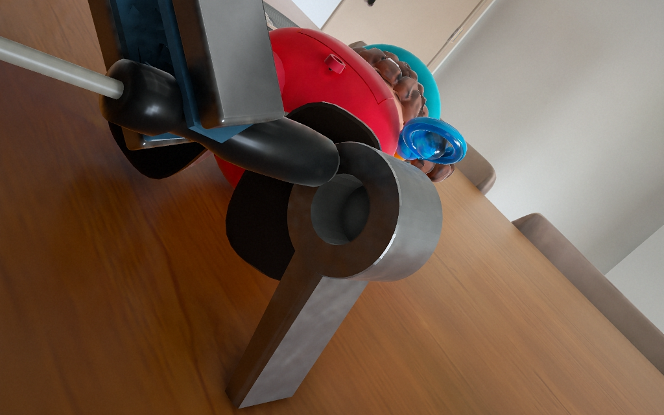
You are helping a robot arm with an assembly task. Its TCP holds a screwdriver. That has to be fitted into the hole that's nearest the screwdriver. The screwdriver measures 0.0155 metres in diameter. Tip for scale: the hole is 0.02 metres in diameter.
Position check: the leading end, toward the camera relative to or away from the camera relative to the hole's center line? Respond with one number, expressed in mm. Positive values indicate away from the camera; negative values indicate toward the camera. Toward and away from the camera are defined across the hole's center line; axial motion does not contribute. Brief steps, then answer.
Leading end at (324, 164), hole at (339, 209)
Gap along the axis ≈ 1.5 mm
Pushed straight in, it lands at (327, 165)
Its miss has a component of 23.1 px away from the camera
Scale that way ≈ 2.8 px/mm
Offset = 23.1 / 2.8 = 8.3 mm
So: 8.3
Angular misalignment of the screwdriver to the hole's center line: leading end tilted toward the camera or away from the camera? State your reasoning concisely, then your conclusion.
If it were straight, the screwdriver would be seen about 39° from end-on
It's seen about 37° from end-on
Its tail end leans 39 - 37 = 2° toward the camera, so its leading end points away from the camera
So: away
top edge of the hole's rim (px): (349, 174)
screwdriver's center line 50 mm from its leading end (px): (186, 114)
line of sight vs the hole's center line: 36 degrees
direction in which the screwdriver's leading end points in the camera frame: [0.56, 0.14, 0.82]
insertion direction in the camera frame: [0.59, 0.14, 0.80]
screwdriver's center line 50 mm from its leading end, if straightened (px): (181, 114)
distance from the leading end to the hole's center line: 13.7 mm
